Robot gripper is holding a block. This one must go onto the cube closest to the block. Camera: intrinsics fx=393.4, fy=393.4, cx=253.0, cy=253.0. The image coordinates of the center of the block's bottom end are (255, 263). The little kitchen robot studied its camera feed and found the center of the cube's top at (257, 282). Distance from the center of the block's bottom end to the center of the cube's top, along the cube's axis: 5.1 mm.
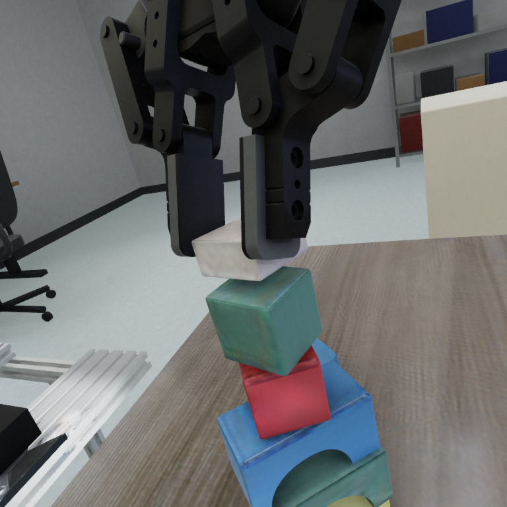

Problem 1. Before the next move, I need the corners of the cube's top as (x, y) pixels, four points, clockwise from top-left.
(201, 297), (249, 261), (312, 267), (268, 309)
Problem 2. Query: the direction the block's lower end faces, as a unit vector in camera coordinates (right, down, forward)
[0.25, 0.93, 0.29]
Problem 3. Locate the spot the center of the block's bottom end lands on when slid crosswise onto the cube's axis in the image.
(254, 269)
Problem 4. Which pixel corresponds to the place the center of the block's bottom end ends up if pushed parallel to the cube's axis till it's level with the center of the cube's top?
(258, 275)
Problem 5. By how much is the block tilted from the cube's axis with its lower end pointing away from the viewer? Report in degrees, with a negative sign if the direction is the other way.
-5
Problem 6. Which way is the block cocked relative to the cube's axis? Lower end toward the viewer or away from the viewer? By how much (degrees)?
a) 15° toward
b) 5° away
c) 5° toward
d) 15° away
c
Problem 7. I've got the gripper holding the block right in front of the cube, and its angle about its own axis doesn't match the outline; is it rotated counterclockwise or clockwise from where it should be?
It's rotated 3° clockwise from where it should be.
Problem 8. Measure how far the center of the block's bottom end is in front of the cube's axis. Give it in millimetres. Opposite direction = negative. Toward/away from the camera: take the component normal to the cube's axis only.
-5.6
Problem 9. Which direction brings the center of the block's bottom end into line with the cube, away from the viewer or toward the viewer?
toward
